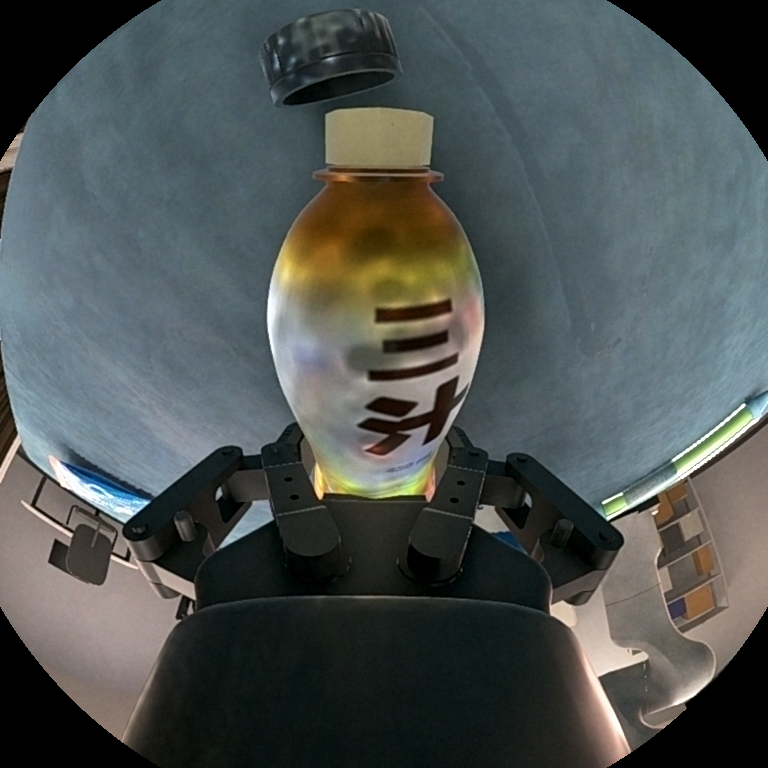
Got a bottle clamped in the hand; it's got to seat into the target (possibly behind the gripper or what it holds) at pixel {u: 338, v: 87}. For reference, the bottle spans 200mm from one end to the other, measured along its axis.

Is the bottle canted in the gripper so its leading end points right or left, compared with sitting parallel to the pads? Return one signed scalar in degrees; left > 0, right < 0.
+0.8
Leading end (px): [379, 112]
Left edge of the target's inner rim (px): [283, 104]
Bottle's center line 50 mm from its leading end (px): [376, 289]
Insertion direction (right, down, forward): [-0.21, -0.69, -0.69]
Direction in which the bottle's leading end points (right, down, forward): [0.03, -0.71, -0.70]
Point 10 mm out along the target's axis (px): [348, 123]
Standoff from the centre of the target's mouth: 9.1 mm
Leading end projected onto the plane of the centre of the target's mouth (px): [371, 80]
